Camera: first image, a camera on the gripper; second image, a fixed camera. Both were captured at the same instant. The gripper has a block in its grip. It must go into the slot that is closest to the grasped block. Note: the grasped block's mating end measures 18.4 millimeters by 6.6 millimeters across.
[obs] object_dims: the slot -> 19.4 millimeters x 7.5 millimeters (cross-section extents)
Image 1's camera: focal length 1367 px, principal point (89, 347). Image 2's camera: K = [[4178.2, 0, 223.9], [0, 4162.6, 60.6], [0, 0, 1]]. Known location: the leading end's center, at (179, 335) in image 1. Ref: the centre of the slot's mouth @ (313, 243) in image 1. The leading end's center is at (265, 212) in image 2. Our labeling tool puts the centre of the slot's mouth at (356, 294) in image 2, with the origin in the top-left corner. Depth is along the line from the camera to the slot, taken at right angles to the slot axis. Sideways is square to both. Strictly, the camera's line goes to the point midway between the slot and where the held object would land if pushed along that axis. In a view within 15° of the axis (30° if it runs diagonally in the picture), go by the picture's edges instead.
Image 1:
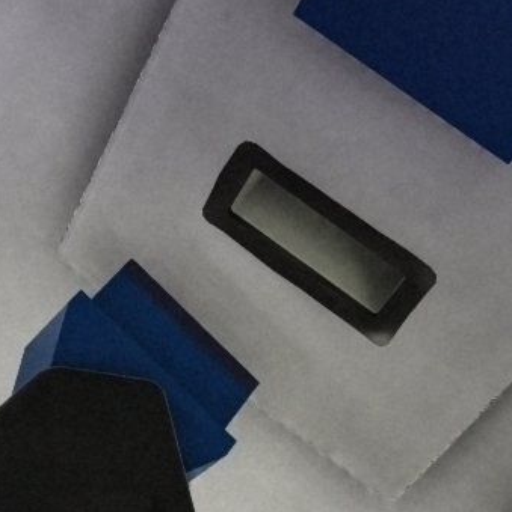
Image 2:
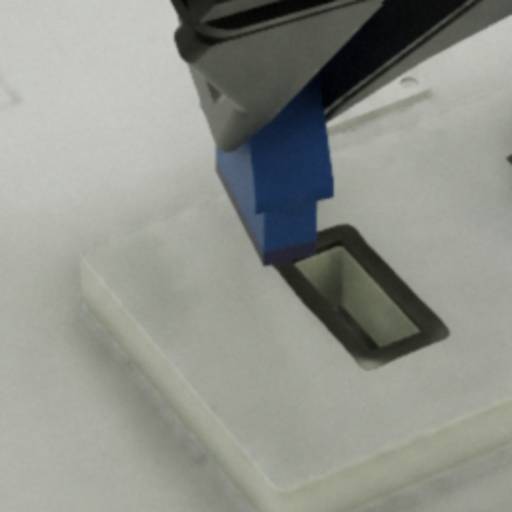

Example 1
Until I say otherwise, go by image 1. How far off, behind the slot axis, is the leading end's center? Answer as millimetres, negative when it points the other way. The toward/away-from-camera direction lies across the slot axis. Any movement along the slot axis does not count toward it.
10

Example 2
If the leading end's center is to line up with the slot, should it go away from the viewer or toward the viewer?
Toward

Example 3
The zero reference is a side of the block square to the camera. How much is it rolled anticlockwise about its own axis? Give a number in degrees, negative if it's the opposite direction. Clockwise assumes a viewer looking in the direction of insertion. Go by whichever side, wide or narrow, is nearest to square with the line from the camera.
-5

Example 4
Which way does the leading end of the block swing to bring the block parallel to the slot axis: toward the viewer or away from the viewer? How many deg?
1 degree toward

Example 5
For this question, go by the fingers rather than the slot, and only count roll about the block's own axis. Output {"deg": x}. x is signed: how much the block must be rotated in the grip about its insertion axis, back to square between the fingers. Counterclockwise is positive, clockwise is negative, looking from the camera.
{"deg": 6}

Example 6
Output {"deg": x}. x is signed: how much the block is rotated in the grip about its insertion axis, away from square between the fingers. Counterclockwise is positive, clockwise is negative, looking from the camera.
{"deg": -6}

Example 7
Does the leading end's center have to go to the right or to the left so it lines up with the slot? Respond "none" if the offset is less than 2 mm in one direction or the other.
Right

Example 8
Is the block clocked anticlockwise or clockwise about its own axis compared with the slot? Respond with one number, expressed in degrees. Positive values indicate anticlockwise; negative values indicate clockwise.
-12

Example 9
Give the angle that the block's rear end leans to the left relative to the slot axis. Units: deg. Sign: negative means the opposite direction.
0
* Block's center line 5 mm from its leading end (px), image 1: (156, 361)
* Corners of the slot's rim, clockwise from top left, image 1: (253, 165), (408, 276), (372, 320), (224, 213)
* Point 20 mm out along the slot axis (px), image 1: (227, 348)
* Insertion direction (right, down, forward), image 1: [0.52, -0.55, 0.66]
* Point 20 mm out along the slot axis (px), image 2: (356, 168)
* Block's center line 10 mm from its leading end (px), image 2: (265, 148)
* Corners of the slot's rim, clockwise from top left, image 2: (288, 259), (341, 238), (425, 329), (371, 351)
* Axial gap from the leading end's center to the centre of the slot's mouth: 13 mm
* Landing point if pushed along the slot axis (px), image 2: (266, 295)
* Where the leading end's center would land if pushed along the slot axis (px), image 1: (236, 270)

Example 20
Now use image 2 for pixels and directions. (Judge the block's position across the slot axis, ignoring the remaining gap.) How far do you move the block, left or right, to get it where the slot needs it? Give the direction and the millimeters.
11 mm right

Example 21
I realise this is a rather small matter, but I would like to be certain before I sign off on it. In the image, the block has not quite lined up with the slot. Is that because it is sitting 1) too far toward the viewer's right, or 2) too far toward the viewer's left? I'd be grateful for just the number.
2
